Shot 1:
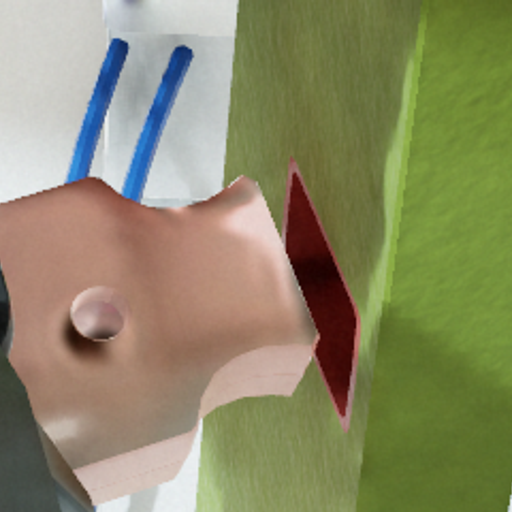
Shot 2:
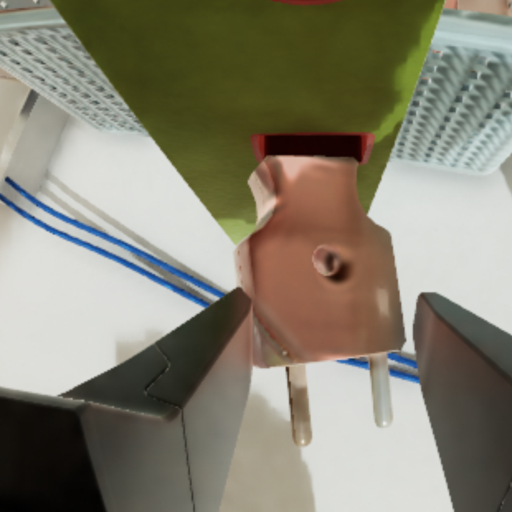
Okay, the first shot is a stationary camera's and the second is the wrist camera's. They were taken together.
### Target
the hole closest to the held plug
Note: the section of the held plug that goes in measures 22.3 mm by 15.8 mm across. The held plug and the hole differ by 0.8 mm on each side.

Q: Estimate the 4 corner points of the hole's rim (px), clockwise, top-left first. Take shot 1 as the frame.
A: [293, 163], [358, 317], [344, 425], [281, 272]
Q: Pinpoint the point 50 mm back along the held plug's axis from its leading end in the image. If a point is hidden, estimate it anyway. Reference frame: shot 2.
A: [328, 396]
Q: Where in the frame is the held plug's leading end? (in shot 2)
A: [300, 165]
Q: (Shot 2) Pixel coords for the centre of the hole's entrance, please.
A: [312, 150]
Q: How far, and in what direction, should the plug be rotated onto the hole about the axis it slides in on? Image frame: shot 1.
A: 20 degrees counterclockwise
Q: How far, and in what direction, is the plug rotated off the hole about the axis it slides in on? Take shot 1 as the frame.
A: 20 degrees clockwise
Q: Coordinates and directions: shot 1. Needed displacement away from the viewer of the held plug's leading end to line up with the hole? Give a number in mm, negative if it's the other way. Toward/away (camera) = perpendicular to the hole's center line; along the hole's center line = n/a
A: -2
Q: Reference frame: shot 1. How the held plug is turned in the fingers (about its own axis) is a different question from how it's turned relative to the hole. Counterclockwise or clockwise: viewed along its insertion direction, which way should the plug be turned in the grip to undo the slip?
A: It should be turned counterclockwise in the grip.
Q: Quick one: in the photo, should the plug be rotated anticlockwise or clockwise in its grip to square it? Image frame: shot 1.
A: It should be rotated anticlockwise in its grip.
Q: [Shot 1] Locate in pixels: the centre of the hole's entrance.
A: [318, 294]
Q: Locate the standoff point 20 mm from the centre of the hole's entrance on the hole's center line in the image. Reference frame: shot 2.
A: [313, 238]
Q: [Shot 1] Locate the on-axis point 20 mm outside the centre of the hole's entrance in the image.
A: [142, 324]
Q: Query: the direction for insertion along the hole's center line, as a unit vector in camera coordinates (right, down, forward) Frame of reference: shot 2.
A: [0.01, -0.97, 0.25]
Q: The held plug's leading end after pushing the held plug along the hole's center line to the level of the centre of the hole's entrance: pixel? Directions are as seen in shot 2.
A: [300, 150]
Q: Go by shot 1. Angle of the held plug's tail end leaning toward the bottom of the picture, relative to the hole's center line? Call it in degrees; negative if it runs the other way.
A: 5
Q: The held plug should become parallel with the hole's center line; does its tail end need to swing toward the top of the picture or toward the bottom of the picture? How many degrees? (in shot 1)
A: up, 5°
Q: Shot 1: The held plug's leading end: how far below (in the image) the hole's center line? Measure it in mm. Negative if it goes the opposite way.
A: -2
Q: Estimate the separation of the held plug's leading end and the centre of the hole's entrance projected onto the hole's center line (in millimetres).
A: 4 mm
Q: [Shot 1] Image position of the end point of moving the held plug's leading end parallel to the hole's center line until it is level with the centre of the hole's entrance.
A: [311, 277]
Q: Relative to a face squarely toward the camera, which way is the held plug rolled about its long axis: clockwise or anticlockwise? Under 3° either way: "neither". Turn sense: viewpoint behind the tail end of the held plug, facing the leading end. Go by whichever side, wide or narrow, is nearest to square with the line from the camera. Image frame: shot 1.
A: anticlockwise
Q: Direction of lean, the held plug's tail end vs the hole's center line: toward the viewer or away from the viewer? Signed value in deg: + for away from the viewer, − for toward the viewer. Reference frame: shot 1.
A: -5
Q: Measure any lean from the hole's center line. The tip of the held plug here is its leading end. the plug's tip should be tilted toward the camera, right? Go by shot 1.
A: yes
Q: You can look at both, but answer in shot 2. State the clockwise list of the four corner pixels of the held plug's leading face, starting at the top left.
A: [261, 151], [359, 153], [333, 177], [244, 177]
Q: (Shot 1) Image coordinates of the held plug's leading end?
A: [279, 282]
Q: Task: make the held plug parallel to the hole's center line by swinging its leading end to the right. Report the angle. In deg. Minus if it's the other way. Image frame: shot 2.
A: 7
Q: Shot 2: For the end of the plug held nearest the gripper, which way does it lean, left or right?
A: right
